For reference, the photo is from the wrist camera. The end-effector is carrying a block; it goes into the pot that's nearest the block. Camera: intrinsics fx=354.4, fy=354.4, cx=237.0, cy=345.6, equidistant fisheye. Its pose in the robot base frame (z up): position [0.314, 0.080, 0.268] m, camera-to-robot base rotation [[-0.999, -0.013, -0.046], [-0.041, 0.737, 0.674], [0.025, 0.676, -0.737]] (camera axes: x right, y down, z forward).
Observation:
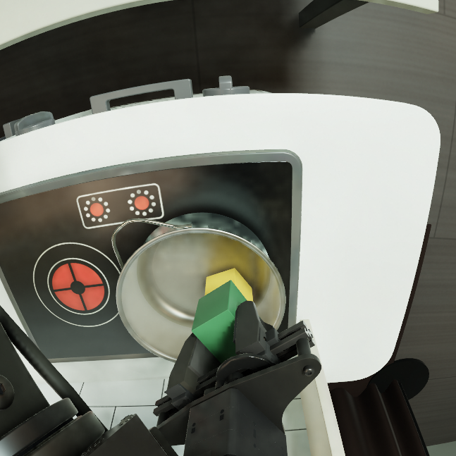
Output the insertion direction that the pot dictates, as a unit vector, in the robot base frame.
[0.00, 0.00, -1.00]

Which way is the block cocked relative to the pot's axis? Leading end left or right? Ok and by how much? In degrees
3° right

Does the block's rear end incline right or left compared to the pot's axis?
Left

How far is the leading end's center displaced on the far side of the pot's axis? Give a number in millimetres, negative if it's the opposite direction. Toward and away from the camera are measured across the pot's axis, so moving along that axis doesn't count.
-7

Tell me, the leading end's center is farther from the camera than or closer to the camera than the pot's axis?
Closer

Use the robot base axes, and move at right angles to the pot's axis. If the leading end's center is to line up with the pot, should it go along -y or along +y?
+y

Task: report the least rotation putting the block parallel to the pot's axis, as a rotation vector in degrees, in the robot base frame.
[-5, -3, 0]

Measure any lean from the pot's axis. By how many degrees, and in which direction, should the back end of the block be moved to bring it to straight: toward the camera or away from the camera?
5°, away from the camera

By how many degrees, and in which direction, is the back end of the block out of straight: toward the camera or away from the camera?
5°, toward the camera

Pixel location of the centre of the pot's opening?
[199, 307]

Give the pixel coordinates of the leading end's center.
[231, 310]

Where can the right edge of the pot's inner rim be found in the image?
[280, 310]

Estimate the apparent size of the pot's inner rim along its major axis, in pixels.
161

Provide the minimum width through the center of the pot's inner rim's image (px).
131

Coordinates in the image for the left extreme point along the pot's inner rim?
[120, 305]

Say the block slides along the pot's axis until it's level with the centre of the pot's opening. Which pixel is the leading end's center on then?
[231, 300]
